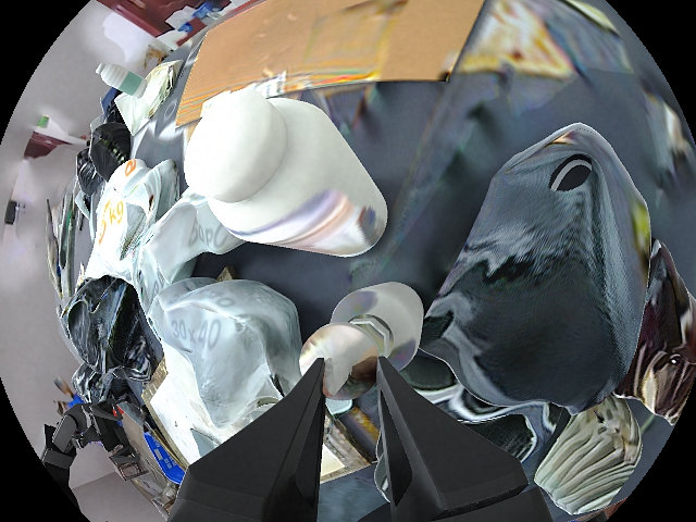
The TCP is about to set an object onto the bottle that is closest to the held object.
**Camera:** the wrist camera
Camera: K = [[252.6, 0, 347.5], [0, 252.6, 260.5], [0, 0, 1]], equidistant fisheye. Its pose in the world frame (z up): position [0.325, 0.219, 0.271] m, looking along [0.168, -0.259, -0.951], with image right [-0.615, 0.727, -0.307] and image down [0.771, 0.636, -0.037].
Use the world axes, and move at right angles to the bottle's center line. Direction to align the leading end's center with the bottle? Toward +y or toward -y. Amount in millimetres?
+y, 3.4 mm

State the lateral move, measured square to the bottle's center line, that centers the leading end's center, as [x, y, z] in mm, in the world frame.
[-2.0, 3.4, 0.0]

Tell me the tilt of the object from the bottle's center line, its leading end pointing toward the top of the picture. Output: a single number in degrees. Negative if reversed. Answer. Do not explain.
-1.7

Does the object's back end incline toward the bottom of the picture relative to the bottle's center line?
no

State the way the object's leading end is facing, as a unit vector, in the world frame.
[0.17, -0.15, -0.97]

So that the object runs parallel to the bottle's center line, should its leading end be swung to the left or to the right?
right

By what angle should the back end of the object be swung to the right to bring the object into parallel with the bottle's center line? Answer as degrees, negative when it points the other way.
-12.8
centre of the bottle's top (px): (362, 345)
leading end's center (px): (342, 357)
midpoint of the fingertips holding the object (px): (351, 367)
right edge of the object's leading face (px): (379, 357)
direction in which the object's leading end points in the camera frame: [0.09, 0.07, 0.99]
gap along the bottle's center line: 25.0 mm
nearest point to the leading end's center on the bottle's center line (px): (349, 359)
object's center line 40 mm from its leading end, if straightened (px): (306, 389)
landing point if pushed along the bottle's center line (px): (355, 343)
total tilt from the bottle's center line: 12.9 deg
